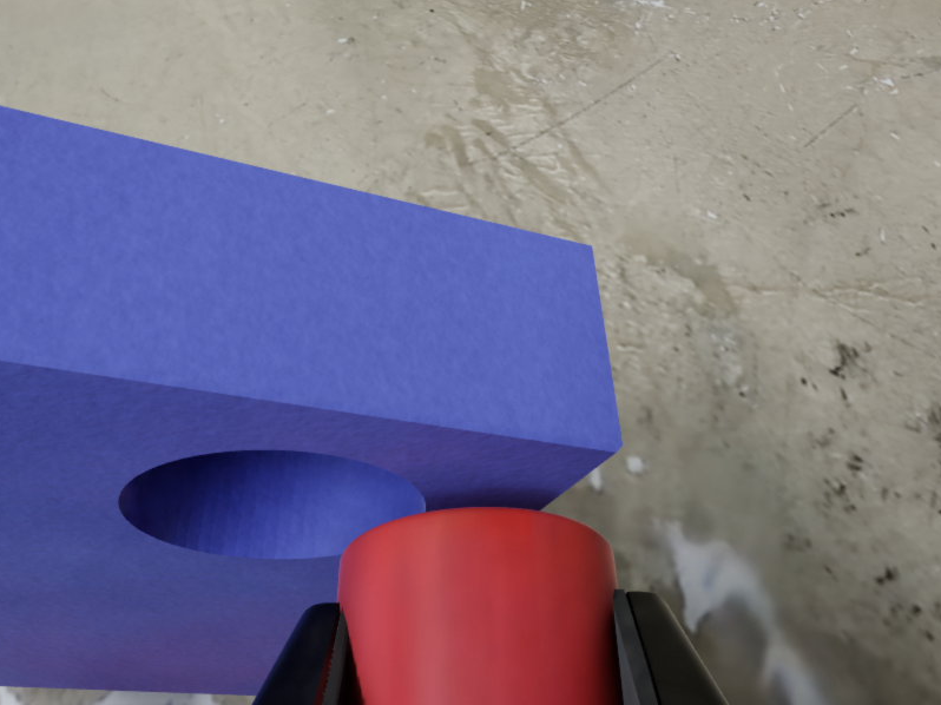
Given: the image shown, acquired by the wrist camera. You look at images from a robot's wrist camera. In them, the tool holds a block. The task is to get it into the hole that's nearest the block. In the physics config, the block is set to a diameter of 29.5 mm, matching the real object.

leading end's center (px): [477, 557]
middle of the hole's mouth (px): [276, 511]
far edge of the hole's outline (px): [285, 559]
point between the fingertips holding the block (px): [479, 646]
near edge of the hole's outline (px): [263, 449]
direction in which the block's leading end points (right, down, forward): [-0.03, -0.72, 0.69]

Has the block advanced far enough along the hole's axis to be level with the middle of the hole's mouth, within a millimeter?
no
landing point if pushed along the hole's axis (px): [475, 520]
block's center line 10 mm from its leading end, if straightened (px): [481, 662]
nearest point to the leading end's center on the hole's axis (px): [271, 550]

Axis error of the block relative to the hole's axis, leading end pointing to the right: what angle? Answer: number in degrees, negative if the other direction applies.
1.0

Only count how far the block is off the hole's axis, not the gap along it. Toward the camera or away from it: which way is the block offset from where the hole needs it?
Away

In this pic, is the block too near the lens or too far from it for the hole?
Too far

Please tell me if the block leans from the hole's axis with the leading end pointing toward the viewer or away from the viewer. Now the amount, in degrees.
away, 1.9°

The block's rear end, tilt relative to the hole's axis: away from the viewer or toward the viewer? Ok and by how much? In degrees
toward, 1.9°

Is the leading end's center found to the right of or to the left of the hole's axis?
right

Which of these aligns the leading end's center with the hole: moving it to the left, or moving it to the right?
left
